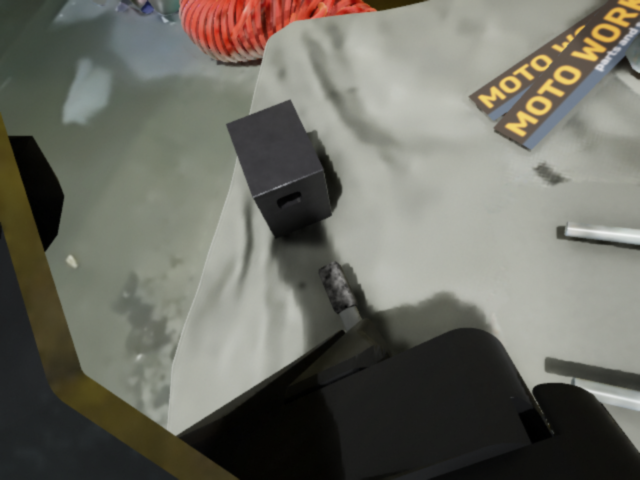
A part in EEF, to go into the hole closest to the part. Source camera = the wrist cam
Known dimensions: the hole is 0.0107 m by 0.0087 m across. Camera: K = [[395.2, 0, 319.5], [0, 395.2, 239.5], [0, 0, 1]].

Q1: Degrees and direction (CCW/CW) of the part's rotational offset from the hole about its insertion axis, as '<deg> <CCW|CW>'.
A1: 14.5 CCW
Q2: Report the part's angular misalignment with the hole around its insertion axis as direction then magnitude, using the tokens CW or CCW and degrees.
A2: CCW 14.5
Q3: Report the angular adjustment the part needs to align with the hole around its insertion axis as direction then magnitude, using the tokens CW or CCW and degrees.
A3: CW 14.5
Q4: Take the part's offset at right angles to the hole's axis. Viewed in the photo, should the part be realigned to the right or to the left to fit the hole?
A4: Left
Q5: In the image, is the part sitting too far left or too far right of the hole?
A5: Right
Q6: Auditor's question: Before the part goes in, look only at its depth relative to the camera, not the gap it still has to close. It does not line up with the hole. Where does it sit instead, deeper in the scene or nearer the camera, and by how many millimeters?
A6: Deeper in the scene, 6.7 mm
